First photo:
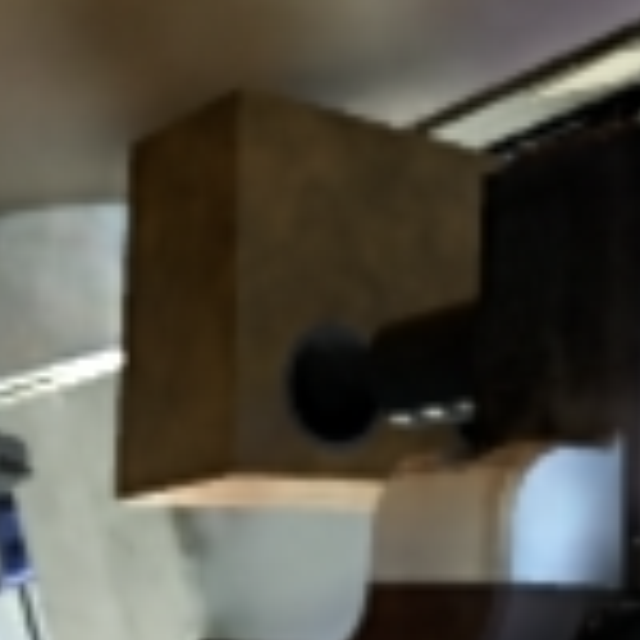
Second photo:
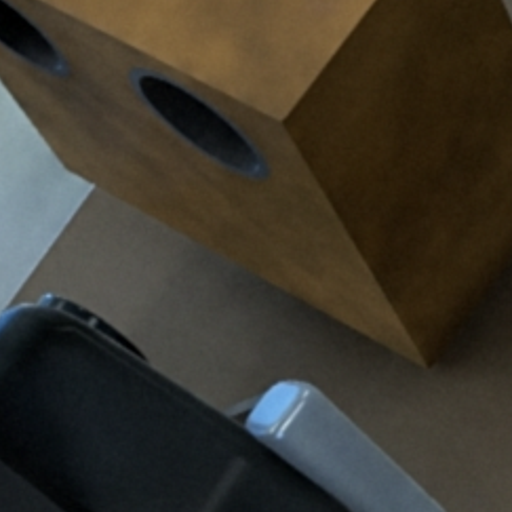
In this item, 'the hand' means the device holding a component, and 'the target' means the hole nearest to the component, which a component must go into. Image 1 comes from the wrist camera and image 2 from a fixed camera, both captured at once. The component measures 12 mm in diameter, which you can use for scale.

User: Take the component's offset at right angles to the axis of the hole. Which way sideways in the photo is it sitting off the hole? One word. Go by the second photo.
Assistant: right
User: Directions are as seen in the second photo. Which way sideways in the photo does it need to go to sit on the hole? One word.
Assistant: left
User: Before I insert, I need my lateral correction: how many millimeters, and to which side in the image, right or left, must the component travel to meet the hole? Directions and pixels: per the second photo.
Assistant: 4 mm, left
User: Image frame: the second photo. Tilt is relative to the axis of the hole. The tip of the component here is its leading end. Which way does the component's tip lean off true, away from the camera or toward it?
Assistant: Away
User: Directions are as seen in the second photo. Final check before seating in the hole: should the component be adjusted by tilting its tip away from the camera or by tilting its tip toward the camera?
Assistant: It should be adjusted by tilting its tip 4° toward the camera.
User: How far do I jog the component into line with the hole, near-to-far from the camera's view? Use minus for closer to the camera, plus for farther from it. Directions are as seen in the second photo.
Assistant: +6 mm
